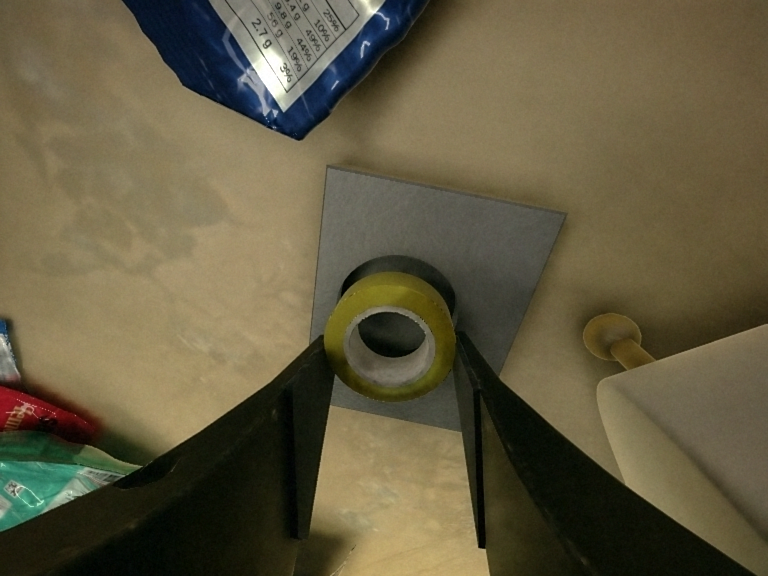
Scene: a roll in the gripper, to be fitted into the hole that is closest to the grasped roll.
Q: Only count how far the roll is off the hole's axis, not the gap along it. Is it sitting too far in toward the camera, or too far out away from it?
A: Too far out away from it

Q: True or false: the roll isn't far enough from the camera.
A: False

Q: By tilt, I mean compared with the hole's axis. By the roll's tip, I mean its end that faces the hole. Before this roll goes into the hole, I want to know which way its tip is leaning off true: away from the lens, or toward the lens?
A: Away from the lens

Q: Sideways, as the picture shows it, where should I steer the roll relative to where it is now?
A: Further right

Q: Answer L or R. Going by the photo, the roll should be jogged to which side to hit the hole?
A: R

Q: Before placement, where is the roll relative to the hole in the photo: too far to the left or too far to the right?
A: It's too far to the left.
